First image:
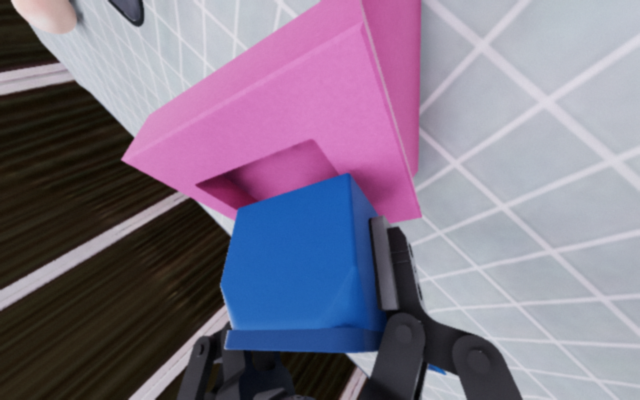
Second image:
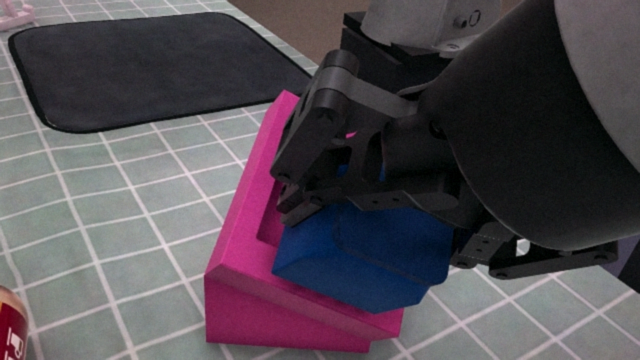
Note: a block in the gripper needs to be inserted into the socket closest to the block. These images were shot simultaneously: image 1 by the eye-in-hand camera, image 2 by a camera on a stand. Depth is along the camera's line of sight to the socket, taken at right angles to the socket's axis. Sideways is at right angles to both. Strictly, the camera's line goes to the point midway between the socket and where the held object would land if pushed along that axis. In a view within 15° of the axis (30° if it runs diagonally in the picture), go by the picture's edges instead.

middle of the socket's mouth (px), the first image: [289, 200]
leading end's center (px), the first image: [318, 219]
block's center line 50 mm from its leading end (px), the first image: [317, 321]
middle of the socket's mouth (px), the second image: [326, 208]
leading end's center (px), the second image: [338, 239]
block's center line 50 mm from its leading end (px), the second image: [390, 213]
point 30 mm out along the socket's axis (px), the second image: [353, 190]
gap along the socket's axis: 5.5 mm
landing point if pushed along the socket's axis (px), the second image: [333, 242]
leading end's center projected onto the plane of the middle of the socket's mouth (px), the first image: [319, 211]
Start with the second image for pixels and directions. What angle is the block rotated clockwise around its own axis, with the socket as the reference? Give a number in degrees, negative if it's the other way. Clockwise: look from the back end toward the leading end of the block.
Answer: -1.1
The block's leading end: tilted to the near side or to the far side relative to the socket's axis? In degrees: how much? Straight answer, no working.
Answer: near side, 0.7°
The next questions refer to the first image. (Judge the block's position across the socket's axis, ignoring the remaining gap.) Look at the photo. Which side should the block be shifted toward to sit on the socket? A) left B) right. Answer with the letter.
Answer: A
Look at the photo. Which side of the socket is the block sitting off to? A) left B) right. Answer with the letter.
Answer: B
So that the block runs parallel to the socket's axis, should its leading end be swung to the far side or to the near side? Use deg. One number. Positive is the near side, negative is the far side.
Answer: 0.6
